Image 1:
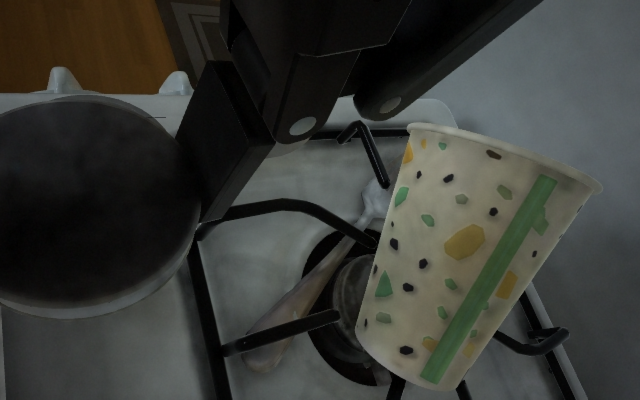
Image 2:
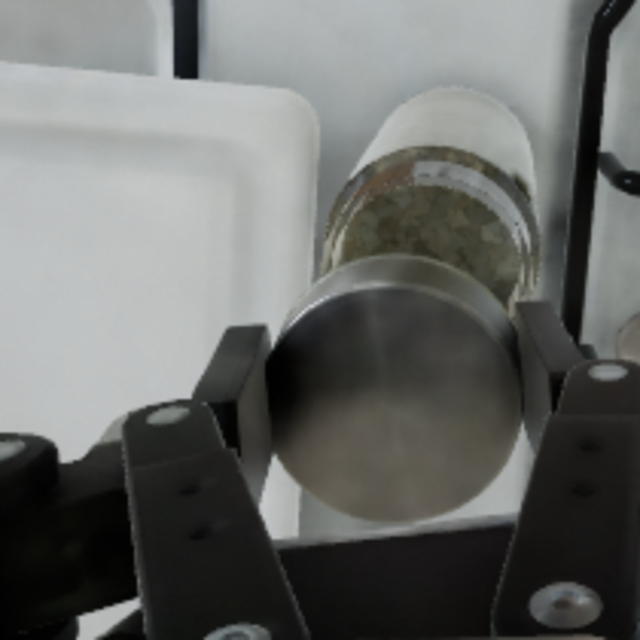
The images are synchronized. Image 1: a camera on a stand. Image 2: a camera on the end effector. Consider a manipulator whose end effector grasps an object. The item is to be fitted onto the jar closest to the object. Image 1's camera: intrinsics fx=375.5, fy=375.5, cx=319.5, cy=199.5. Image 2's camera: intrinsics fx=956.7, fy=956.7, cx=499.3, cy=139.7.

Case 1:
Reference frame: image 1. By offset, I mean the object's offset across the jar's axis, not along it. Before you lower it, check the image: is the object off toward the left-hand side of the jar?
Yes
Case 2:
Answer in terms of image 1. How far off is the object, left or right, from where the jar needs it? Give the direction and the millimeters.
3 mm left
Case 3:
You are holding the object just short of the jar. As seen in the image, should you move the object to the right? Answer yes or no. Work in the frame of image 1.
Yes
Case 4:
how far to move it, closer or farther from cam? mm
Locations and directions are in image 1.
farther, 17 mm
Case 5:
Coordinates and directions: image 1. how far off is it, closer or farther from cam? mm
closer, 17 mm
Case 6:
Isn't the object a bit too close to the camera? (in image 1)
Yes
